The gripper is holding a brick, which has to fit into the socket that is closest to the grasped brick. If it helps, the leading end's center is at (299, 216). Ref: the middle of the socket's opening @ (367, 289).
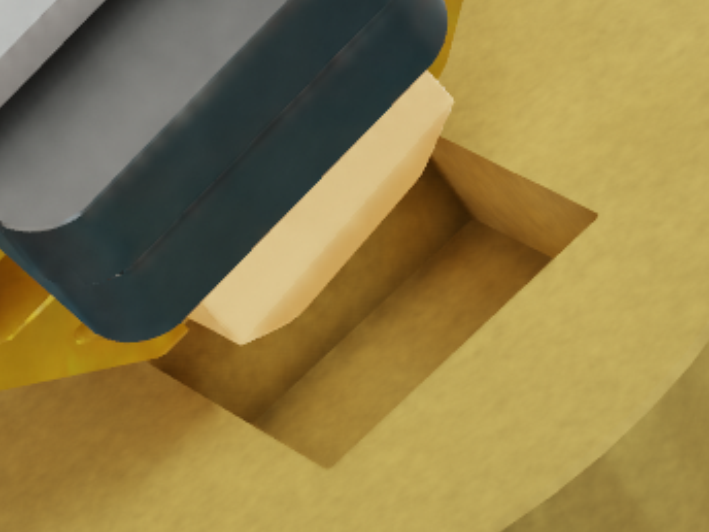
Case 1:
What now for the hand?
Tilt the brick's tail end 7.1° to the right, pivoting on its leading end. Shift the brick 10.0 mm toward the viewer. Then guide it straight in.
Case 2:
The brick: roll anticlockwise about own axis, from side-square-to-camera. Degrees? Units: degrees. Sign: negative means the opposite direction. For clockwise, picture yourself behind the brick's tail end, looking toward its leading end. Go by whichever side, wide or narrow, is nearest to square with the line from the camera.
11.0
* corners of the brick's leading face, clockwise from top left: (321, 85), (456, 144), (276, 352), (147, 285)
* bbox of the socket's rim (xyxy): [144, 119, 601, 470]
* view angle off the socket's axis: 57.8°
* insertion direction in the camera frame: [0.53, 0.70, 0.47]
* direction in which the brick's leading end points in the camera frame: [0.63, 0.63, 0.45]
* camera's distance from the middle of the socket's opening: 60.9 cm
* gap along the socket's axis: 5.5 mm
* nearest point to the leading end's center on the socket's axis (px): (340, 251)
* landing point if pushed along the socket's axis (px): (326, 254)
